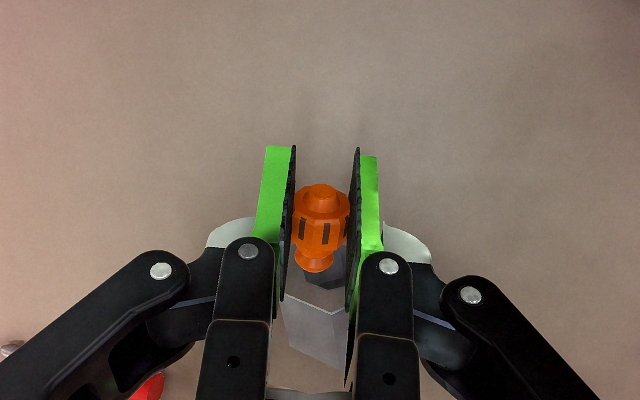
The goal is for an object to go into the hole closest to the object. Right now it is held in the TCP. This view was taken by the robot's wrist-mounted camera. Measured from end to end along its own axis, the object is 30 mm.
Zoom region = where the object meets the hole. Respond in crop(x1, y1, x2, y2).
crop(160, 140, 400, 380)
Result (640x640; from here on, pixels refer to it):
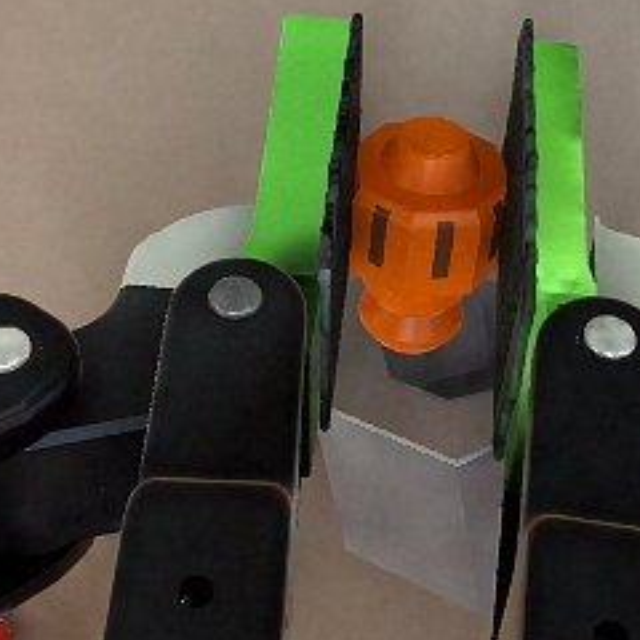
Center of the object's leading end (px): (408, 327)
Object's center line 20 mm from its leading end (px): (424, 204)
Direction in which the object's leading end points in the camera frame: [-0.10, 0.80, 0.59]
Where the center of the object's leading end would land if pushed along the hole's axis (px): (418, 381)
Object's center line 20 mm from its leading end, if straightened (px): (387, 202)
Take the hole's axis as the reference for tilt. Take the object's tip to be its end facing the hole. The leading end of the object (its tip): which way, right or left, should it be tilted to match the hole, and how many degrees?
Right, 12°
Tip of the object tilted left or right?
Left
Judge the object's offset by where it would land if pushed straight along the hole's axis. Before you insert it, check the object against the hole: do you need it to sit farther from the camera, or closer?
Farther
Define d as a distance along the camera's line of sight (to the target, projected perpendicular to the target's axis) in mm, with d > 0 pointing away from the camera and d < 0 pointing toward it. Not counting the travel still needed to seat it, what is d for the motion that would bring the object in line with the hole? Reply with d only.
7.5
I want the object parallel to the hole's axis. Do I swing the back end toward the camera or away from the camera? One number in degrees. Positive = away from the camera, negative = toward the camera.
2
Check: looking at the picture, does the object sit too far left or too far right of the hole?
Too far left
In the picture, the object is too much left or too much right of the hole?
Too much left
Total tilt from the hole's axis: 13°
